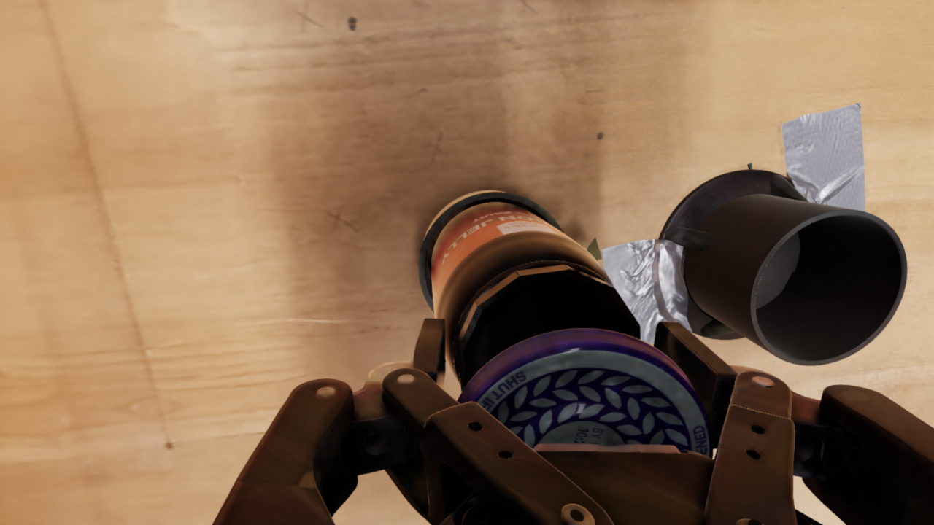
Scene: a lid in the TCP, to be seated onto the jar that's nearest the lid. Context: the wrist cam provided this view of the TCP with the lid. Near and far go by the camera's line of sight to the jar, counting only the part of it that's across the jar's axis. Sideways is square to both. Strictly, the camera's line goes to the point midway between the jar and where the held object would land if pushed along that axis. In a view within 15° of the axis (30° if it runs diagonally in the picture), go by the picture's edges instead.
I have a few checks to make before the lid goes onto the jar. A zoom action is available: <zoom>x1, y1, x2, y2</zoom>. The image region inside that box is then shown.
<zoom>320, 65, 780, 525</zoom>
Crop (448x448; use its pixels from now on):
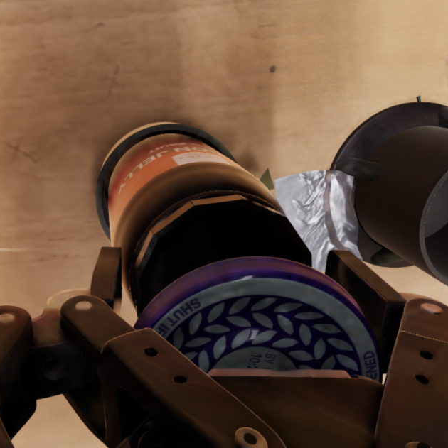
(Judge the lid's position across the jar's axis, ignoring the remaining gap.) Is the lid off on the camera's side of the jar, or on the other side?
the other side
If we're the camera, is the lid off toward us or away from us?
away from us
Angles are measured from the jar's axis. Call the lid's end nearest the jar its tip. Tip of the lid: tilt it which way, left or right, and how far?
6° to the left
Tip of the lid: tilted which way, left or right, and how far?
6° to the right
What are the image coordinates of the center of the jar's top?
(225, 288)
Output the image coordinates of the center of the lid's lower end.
(247, 369)
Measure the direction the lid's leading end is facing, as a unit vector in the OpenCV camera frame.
[0.00, -0.28, 0.96]
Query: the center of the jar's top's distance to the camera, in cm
15.5 cm
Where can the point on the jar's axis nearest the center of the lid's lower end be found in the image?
(254, 336)
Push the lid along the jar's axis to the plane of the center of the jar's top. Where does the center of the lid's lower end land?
(220, 316)
